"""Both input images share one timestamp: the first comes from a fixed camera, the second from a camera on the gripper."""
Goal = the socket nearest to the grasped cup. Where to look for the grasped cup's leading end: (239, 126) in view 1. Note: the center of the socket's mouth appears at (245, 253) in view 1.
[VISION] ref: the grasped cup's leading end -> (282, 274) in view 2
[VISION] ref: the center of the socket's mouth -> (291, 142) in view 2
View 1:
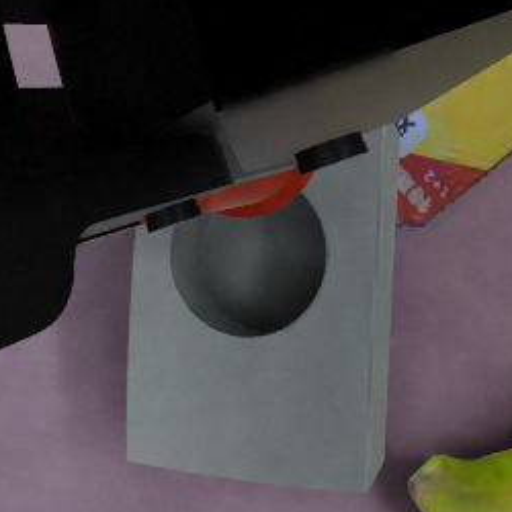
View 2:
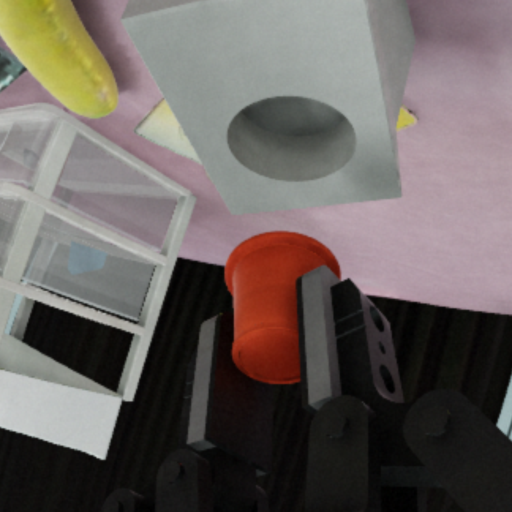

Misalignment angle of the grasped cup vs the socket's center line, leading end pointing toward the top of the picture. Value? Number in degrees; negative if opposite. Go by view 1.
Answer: 19
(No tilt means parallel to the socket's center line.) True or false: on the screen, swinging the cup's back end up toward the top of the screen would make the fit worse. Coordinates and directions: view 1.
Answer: False
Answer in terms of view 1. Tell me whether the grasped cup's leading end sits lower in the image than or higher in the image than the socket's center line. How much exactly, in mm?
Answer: 21.8 mm higher
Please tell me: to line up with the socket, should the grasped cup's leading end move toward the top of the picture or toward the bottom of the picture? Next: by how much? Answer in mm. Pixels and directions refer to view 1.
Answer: 21.8 mm down
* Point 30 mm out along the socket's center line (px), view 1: (189, 246)
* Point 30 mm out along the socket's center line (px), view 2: (285, 239)
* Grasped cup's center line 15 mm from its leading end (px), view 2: (280, 315)
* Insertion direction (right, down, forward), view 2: [0.04, -0.79, 0.61]
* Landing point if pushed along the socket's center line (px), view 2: (288, 190)
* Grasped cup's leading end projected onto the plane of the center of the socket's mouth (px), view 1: (281, 155)
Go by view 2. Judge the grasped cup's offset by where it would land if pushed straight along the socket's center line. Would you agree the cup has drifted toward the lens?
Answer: No
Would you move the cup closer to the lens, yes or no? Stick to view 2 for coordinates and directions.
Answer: Yes
